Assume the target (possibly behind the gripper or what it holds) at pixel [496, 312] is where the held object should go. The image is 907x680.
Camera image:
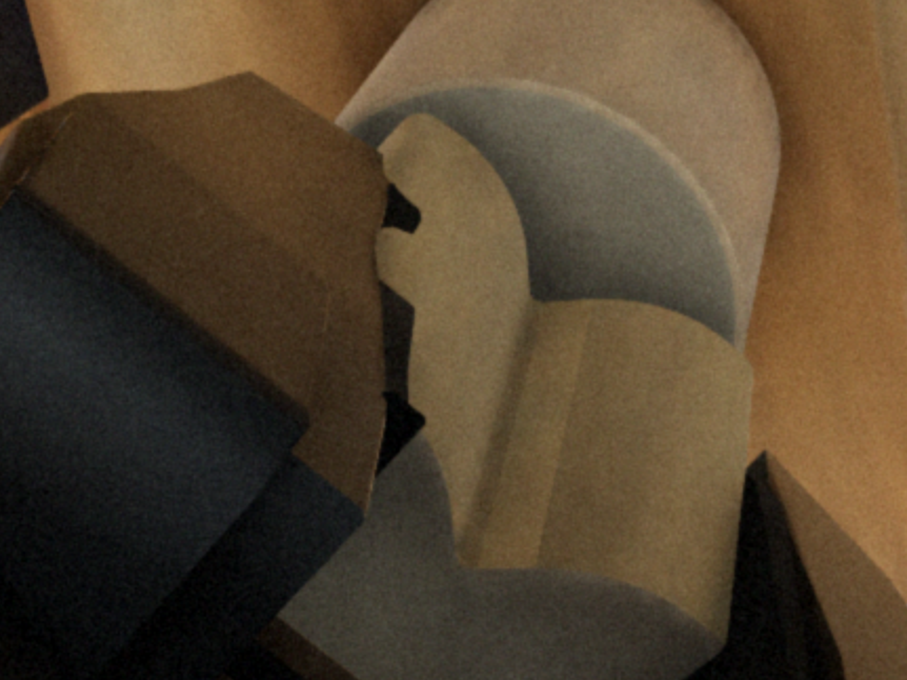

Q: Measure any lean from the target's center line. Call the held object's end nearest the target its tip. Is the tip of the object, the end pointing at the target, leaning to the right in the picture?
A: No
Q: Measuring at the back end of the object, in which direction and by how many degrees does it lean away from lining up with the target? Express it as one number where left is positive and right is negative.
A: -4.0°
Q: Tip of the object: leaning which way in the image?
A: Left
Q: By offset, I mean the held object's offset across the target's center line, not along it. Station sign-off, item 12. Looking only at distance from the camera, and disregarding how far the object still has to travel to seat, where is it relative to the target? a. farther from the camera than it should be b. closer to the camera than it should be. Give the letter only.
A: a
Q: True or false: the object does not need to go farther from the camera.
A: True
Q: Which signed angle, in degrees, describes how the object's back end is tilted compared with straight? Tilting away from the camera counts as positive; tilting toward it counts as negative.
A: +3.2°
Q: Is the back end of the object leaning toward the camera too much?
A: No
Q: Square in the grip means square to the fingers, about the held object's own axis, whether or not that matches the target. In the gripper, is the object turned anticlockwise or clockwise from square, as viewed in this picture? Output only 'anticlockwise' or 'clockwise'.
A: anticlockwise
